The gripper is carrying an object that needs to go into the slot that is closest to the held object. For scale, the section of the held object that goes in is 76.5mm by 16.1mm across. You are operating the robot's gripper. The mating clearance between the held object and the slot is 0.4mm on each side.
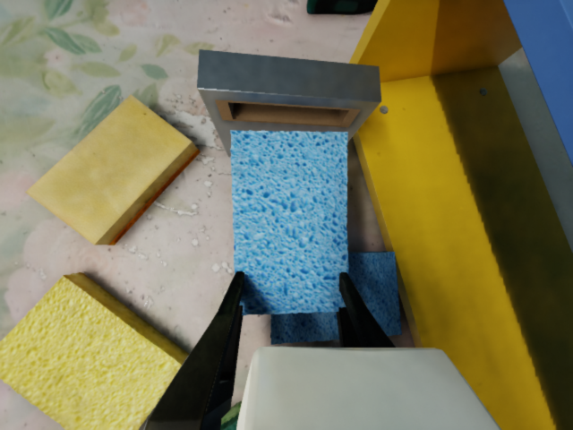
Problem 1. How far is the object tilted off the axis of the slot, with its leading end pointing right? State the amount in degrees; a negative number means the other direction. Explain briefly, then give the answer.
Leading end at (289, 134)
50 mm back along its center line: (290, 207)
If it were straight, that would be at (289, 206)
The difference has a component of 0.6 px right
At about 1.49 px/mm, that's 0.6 / 1.49 = 0.4 mm
Its rear end leans asin(0.4 / 50) = 0° that way
So: 0

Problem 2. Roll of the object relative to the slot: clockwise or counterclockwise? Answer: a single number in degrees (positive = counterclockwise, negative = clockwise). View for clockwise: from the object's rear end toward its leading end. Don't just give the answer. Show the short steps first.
Across its leading end, its midline runs from (232, 134) to (344, 134)
Matched to the slot, that would run from (232, 133) to (342, 136)
So it's rolled about 4° counterclockwise
So: 4

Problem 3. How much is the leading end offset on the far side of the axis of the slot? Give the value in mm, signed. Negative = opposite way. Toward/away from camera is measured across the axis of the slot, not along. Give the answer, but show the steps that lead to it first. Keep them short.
Leading end at (289, 134), slot at (289, 114)
Gap along the axis ≈ 12.0 mm
Pushed straight in, it lands at (288, 118)
Its miss has a component of 3.7 px away from the camera
Scale that way ≈ 0.93 px/mm
Offset = 3.7 / 0.93 = 4.0 mm
So: 4.0

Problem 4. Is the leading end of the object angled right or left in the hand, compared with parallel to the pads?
Left

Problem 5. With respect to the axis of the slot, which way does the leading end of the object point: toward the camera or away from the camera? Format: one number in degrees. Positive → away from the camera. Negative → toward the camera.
-9
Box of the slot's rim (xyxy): [227, 102, 349, 125]
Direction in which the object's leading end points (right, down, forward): [-0.02, -1.00, -0.02]
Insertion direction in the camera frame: [-0.01, -0.99, 0.13]
